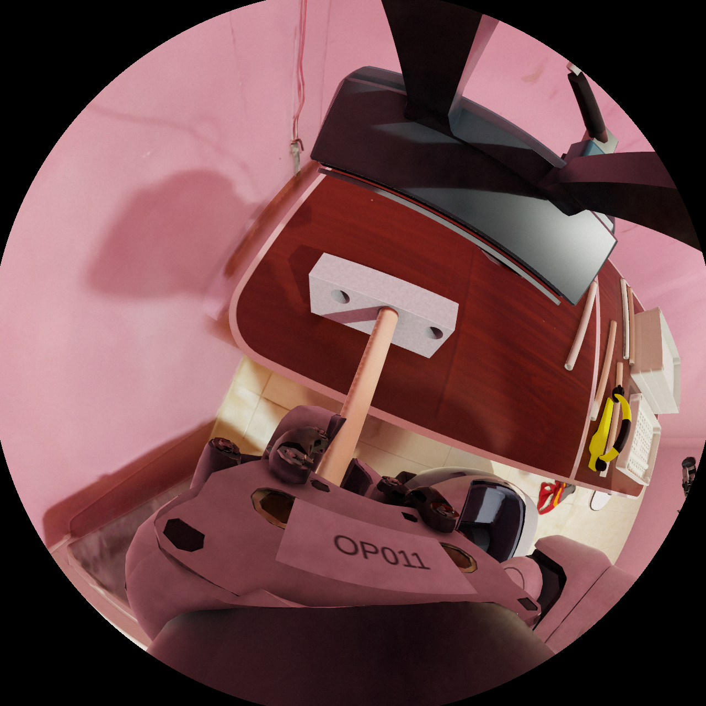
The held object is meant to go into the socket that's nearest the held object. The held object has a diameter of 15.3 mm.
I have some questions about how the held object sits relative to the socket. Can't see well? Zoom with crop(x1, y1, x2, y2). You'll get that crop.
crop(350, 270, 450, 370)
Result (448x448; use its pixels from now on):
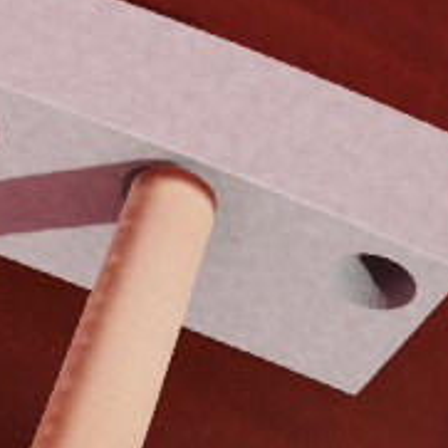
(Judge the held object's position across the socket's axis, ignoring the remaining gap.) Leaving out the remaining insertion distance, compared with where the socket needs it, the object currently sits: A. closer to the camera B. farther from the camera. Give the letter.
A
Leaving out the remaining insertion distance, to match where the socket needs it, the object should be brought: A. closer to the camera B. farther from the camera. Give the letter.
B
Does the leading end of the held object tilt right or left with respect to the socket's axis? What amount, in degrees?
left, 1.0 deg
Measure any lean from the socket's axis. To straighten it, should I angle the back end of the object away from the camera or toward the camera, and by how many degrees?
Away from the camera, 5.8 degrees
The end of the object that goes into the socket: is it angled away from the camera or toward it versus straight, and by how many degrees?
Away from the camera, 5.8°
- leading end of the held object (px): [174, 197]
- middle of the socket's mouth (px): [164, 198]
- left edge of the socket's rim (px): [120, 181]
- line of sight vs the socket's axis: 53.7 deg
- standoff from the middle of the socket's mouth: 3.0 mm
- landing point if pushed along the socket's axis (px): [178, 185]
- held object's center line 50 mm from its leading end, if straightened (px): [79, 446]
